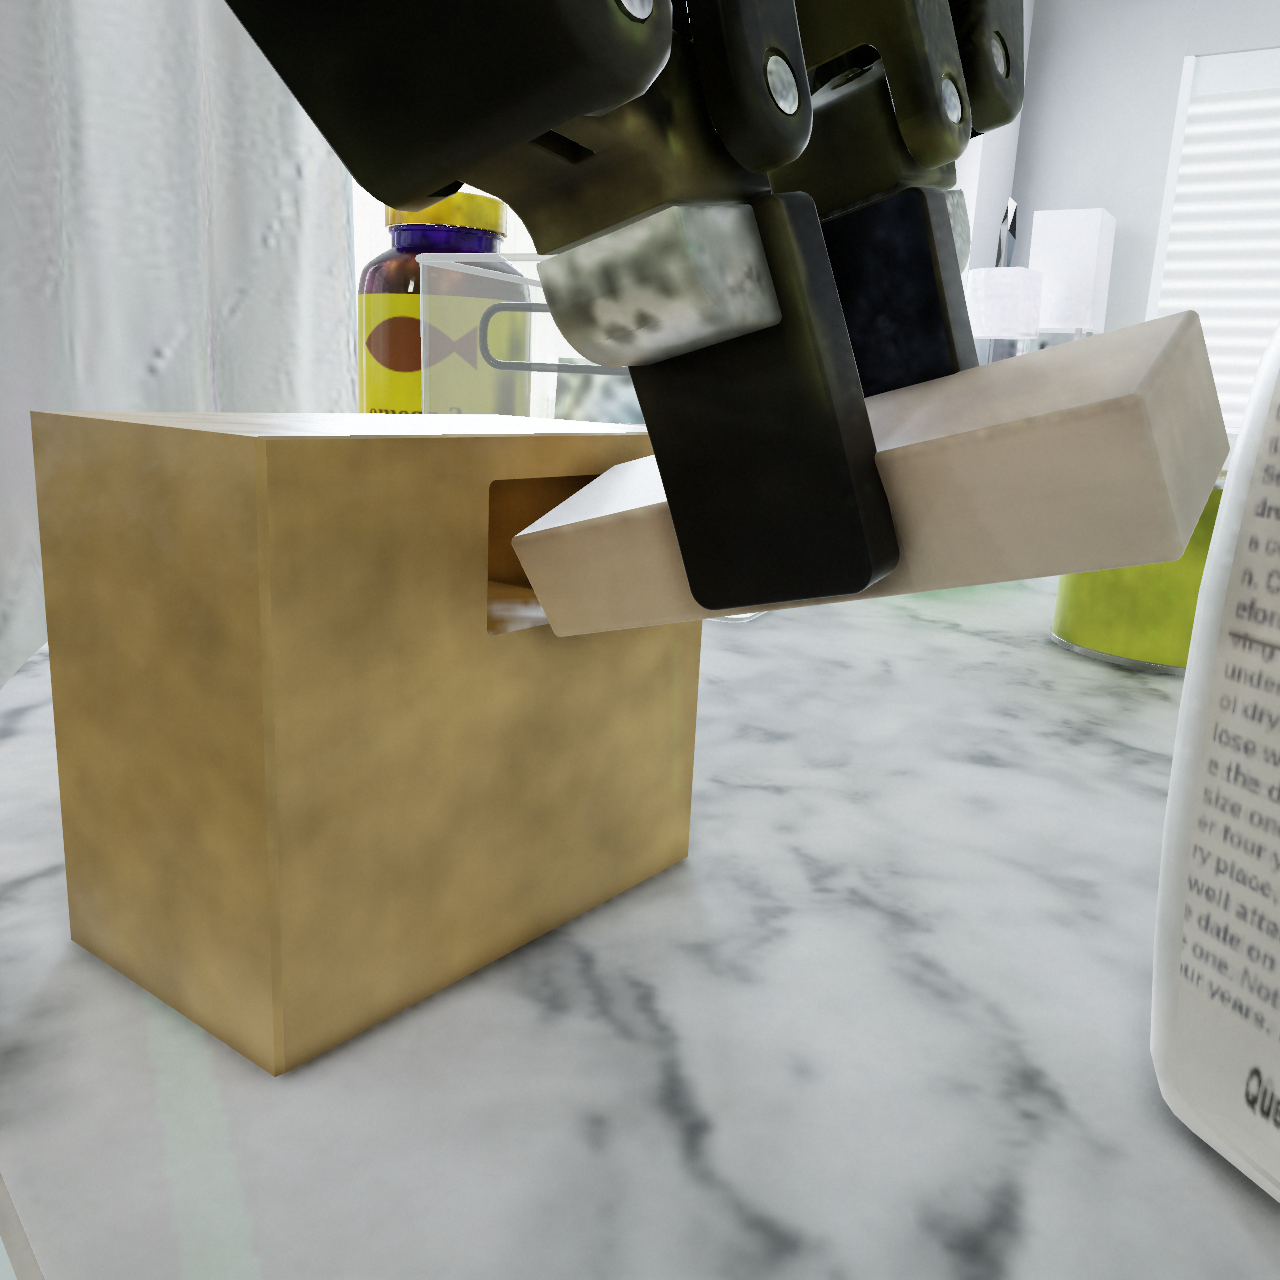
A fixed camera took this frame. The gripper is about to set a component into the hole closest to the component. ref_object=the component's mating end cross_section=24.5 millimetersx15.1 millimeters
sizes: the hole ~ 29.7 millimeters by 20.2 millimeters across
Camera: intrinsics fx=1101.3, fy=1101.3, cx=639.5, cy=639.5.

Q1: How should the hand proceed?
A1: Tilt the component's tail end 14.9° down in the image and 6.0° away from the camera, pivoting on its leading end. Roll it 21.5° clockwise, as seen from its tail end. Then guide it straight in.
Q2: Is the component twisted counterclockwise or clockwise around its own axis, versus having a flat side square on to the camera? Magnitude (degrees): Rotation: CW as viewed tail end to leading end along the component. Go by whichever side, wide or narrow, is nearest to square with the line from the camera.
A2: Counterclockwise, 18.8°
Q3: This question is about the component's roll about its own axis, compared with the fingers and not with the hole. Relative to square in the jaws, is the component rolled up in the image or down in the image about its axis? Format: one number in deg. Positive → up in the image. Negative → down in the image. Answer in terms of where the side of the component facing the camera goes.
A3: -11.3
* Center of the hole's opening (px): (564, 549)
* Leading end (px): (584, 548)
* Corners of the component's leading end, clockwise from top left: (506, 540), (613, 464), (653, 555), (554, 639)
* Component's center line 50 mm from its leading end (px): (919, 481)
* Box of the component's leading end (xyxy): [506, 464, 653, 639]
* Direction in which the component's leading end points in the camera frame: [-0.75, 0.09, 0.66]
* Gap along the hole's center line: 4 mm
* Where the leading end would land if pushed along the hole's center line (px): (564, 545)
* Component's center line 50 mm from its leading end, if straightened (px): (932, 606)
